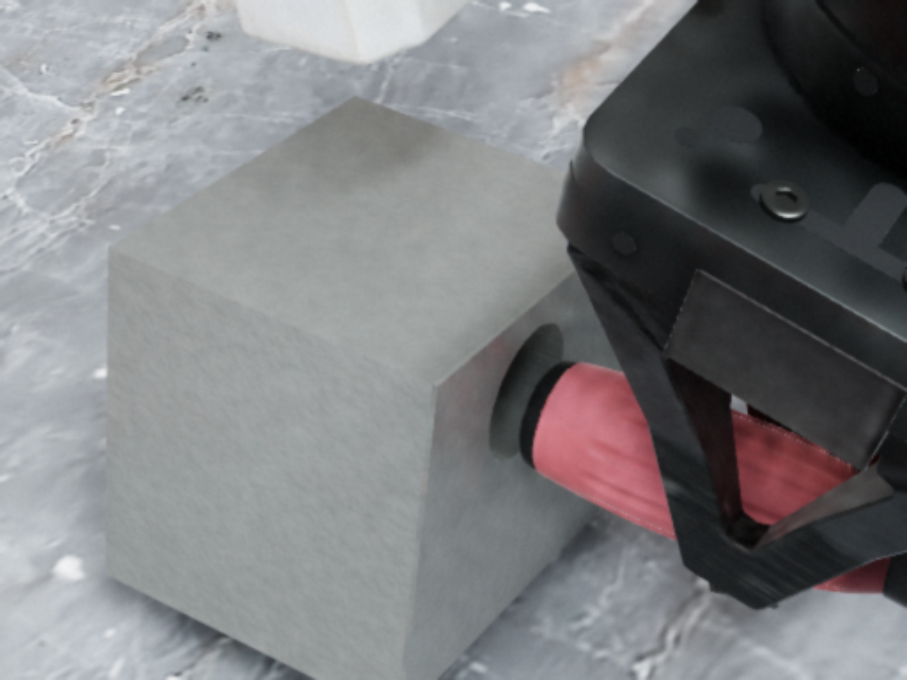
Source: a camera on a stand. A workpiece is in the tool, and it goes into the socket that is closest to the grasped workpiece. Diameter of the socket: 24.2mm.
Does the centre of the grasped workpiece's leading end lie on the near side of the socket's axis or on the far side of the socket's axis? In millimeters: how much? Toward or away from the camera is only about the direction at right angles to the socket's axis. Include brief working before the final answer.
Leading end at (537, 408), socket at (526, 392)
Gap along the axis ≈ 2.5 mm
Pushed straight in, it lands at (524, 403)
Its miss has a component of 2.3 px to the far side
Scale that way ≈ 2.15 px/mm
Offset = 2.3 / 2.15 = 1.1 mm
Answer: far side, 1.1 mm
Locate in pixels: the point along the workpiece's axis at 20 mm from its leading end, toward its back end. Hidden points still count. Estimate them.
(647, 452)
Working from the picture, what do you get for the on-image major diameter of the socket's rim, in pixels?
148 px
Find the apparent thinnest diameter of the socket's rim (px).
52 px
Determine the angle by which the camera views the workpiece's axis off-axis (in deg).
70°
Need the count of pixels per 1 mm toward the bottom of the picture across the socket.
6.1
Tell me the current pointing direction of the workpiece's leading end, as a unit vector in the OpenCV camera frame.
[-0.86, -0.34, 0.39]
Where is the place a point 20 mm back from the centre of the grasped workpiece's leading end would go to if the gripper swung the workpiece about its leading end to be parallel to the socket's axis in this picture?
(646, 453)
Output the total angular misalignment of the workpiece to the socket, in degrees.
1°
